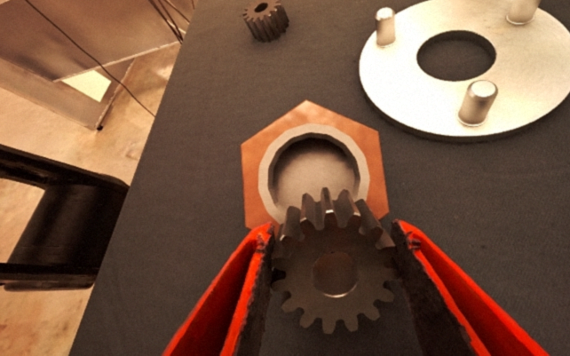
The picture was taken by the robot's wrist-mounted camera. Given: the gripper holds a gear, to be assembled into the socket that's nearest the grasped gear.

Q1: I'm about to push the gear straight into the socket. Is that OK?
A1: No. Swing the gear's tail end 14 degrees toward the top of the picture, pivoting on its leading end. Move the gear 6.5 mm to the left and 24.1 mm toward the top of the picture. Then slide it straight in.

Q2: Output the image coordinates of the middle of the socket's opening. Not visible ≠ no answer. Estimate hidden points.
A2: [313, 178]

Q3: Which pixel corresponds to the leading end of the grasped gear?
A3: [329, 236]

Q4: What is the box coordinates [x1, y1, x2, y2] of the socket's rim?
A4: [267, 132, 360, 225]

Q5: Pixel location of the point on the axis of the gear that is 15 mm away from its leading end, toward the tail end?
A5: [332, 256]

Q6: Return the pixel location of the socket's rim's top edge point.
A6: [313, 132]

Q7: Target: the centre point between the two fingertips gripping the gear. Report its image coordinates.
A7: [331, 242]

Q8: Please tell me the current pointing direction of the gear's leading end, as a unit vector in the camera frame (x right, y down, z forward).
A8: [-0.02, -0.11, 0.99]

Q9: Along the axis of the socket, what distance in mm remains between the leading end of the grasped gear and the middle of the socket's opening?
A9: Unclear from nearly end-on: about 4 to 17 mm. A side view would settle it.

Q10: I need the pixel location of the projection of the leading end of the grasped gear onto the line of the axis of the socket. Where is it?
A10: [314, 178]

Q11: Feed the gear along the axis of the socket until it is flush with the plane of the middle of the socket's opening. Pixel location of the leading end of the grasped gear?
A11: [328, 232]
